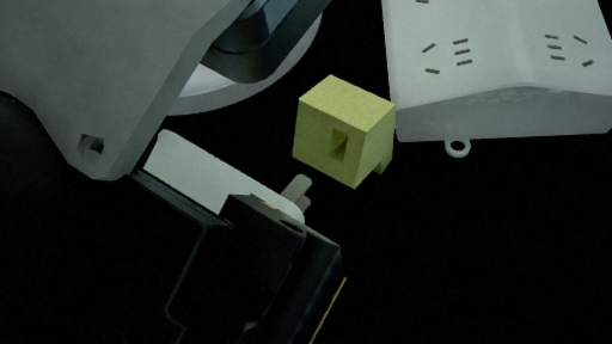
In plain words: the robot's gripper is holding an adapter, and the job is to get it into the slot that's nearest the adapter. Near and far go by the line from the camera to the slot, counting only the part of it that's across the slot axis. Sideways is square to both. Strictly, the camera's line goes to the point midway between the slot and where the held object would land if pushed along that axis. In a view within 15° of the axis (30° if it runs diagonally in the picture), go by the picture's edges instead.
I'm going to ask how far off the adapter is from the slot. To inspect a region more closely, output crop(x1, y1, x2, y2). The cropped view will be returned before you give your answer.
crop(280, 110, 410, 240)
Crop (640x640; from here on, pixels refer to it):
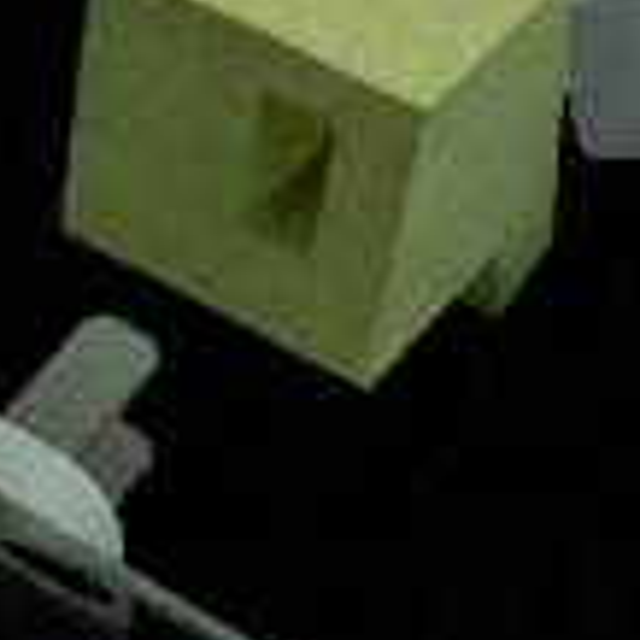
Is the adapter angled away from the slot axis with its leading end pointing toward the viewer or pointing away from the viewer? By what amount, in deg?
11° toward
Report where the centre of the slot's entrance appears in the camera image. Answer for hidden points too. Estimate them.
(286, 176)
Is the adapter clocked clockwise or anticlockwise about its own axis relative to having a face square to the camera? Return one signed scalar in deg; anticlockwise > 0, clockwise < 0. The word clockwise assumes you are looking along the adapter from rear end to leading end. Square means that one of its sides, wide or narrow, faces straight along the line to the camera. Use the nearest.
21
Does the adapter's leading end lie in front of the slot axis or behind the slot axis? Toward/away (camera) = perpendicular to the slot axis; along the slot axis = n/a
in front
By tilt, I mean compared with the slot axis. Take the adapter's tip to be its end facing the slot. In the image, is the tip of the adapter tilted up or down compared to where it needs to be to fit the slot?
up
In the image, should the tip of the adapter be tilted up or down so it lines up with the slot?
down
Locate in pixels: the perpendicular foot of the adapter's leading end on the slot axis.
(80, 367)
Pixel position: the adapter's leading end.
(128, 382)
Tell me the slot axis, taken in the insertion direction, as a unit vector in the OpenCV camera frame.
[0.56, -0.51, 0.66]
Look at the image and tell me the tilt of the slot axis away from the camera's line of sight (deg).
45
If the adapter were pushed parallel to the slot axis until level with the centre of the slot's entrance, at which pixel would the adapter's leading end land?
(332, 188)
